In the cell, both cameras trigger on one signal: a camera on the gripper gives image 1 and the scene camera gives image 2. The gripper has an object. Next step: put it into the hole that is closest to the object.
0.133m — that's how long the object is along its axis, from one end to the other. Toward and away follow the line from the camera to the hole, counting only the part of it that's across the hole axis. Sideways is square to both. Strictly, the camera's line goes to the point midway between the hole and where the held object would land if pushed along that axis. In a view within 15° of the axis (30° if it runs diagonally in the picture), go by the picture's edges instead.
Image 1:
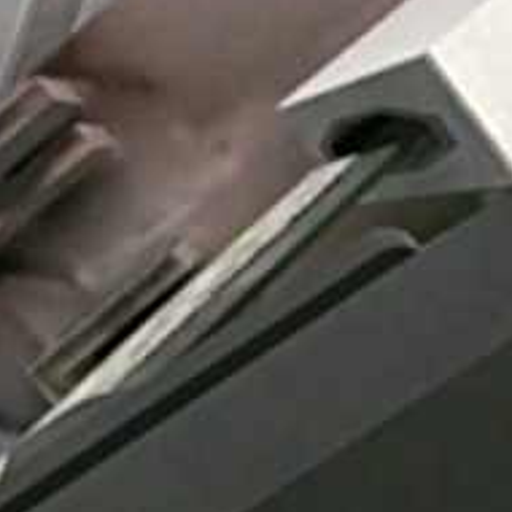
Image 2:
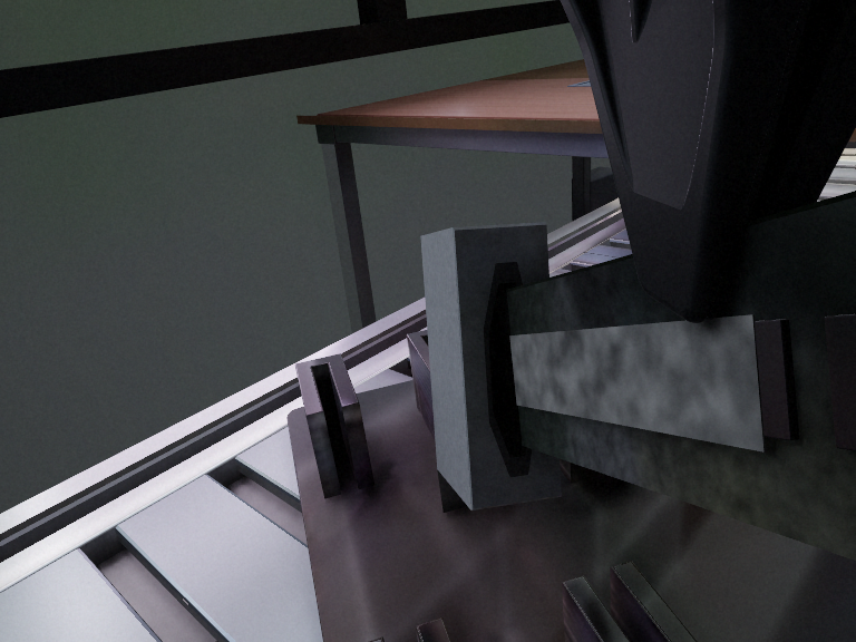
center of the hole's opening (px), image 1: (379, 143)
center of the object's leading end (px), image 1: (357, 161)
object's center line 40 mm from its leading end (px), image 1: (157, 347)
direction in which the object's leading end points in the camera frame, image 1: [0.71, -0.64, 0.29]
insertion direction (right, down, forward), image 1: [0.76, -0.62, 0.18]
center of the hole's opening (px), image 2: (511, 370)
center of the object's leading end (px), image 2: (517, 367)
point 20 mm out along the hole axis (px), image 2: (549, 386)
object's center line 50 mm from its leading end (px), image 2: (659, 372)
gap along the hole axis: 5 mm
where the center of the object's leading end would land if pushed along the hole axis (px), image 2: (509, 364)
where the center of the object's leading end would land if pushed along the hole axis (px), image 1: (381, 140)
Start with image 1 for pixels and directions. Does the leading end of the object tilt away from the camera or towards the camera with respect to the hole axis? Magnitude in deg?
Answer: away, 6°
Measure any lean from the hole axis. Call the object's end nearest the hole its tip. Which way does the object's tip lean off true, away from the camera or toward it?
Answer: Away
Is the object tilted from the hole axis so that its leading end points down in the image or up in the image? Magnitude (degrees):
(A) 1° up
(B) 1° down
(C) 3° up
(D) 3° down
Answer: C
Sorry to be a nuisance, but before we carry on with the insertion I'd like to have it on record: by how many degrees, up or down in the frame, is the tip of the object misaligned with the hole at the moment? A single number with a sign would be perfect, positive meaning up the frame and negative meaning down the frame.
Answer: +3°
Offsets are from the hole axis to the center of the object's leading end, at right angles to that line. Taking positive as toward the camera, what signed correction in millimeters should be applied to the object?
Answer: -2 mm
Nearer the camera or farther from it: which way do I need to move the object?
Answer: Farther from it.
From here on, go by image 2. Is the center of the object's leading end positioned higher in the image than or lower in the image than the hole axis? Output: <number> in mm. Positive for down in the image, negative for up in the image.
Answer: -1
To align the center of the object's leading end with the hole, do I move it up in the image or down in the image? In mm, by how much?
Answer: down, 1 mm
